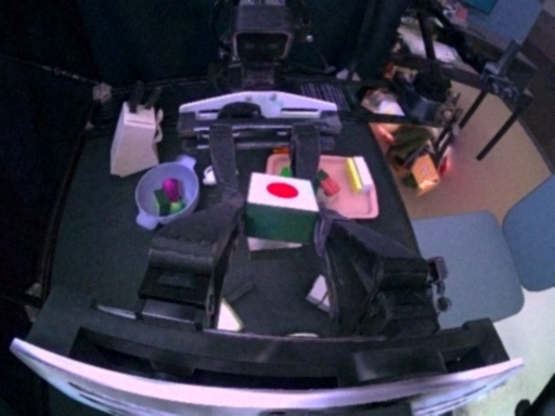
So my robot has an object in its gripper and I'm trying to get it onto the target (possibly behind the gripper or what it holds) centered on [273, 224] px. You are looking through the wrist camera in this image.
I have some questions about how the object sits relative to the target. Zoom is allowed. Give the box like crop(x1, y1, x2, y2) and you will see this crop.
crop(160, 160, 340, 340)
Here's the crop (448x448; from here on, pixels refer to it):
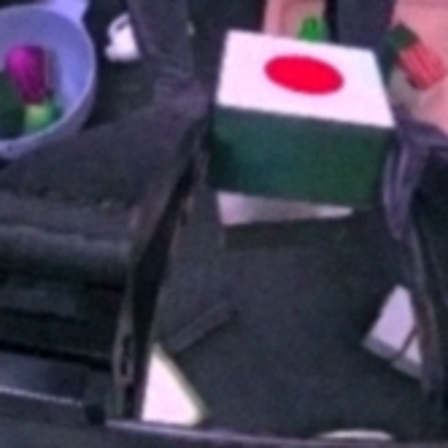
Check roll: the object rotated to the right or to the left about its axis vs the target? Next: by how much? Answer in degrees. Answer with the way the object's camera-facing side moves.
Left, 9°
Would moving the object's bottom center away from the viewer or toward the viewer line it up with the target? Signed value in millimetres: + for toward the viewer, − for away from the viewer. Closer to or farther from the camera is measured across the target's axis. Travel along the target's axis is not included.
-12
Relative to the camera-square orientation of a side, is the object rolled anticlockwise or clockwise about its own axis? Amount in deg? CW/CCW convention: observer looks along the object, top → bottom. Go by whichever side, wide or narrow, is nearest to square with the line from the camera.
Anticlockwise, 7°
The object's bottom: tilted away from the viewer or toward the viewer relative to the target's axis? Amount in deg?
Toward, 30°
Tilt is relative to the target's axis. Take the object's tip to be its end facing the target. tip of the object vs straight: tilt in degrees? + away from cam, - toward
-30°
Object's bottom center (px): (288, 153)
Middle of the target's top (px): (280, 159)
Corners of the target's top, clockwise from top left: (210, 104), (335, 97), (355, 216), (218, 227)
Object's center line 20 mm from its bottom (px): (302, 80)
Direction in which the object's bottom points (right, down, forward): [-0.16, 0.85, 0.50]
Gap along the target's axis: 27 mm
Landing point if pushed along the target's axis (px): (280, 197)
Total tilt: 30°
